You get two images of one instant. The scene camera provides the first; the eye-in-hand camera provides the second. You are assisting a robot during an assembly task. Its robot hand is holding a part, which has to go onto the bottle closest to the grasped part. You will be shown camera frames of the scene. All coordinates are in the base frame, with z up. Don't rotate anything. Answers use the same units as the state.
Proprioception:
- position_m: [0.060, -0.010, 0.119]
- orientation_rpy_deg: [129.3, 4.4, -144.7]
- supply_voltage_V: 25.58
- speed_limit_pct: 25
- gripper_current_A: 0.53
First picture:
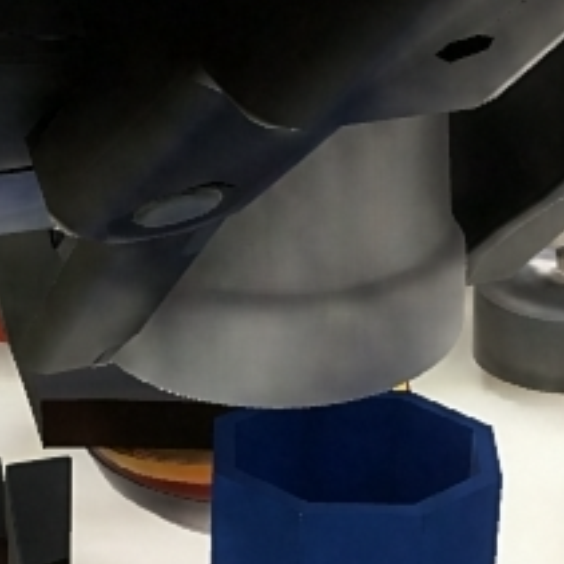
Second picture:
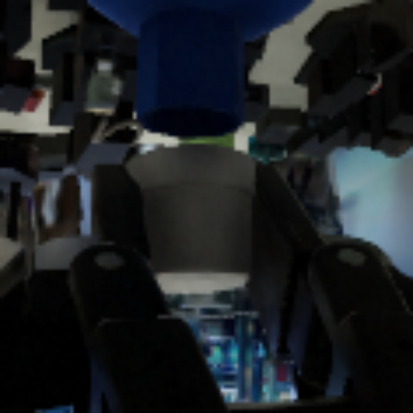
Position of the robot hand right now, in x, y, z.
[0.060, -0.010, 0.119]

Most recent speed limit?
25%

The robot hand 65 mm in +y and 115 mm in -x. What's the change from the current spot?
[-0.115, 0.065, 0.000]
